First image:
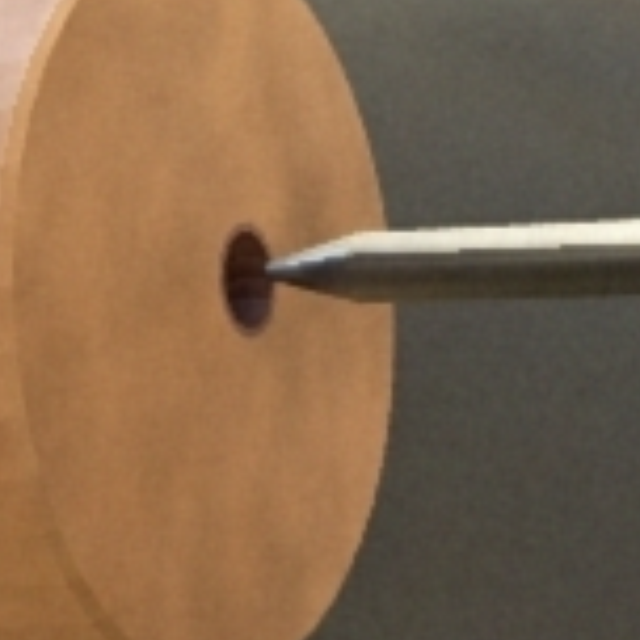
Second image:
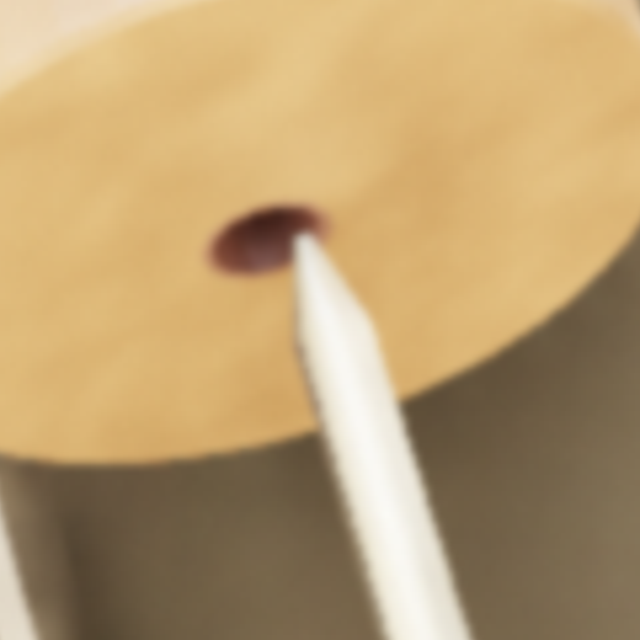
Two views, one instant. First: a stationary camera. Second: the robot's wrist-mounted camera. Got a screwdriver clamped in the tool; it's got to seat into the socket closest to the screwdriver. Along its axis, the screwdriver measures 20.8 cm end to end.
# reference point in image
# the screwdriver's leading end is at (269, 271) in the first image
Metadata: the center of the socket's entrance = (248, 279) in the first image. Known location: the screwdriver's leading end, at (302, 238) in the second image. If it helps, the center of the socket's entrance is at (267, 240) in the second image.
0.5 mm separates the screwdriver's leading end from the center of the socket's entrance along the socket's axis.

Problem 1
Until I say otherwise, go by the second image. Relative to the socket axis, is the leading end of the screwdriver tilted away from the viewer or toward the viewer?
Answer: toward

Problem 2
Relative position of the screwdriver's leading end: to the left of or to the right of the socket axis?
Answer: right

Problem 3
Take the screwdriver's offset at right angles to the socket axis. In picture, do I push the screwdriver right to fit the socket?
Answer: No
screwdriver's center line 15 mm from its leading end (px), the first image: (505, 263)
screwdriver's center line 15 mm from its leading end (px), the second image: (379, 492)
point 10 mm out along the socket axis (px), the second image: (317, 400)
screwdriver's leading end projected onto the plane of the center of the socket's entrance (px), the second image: (300, 230)
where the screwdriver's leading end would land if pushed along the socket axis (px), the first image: (262, 272)
